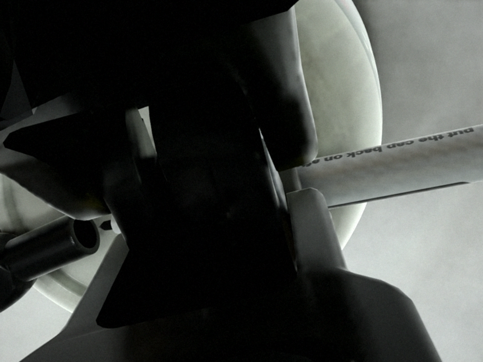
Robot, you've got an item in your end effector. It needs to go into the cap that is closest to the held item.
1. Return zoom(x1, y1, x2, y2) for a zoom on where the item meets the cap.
zoom(40, 180, 140, 280)
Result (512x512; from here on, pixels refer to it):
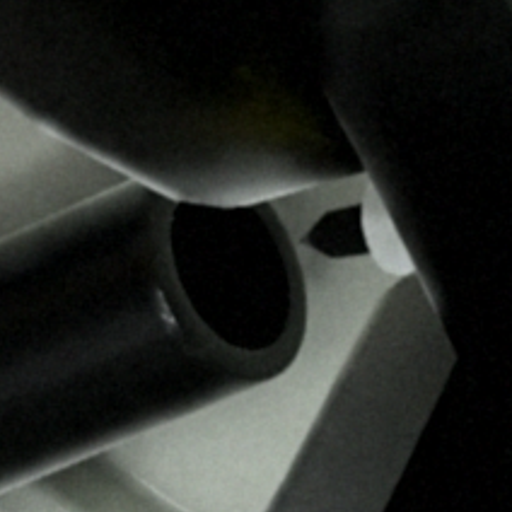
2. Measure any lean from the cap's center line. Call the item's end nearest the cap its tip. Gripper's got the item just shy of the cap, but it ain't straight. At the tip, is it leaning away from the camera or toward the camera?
Toward
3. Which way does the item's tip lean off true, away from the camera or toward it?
Toward
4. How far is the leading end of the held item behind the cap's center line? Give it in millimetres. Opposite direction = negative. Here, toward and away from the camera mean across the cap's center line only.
-1.9
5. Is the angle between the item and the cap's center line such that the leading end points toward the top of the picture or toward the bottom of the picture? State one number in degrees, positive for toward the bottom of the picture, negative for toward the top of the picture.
-11
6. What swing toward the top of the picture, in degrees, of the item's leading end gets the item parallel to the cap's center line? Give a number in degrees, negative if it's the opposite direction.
-11
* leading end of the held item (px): [298, 241]
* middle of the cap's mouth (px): [231, 266]
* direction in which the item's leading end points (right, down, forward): [-0.95, 0.19, 0.24]
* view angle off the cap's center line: 56°
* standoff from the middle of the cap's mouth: 4.6 mm
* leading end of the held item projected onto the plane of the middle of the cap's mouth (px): [208, 280]
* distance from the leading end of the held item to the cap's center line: 1.9 mm
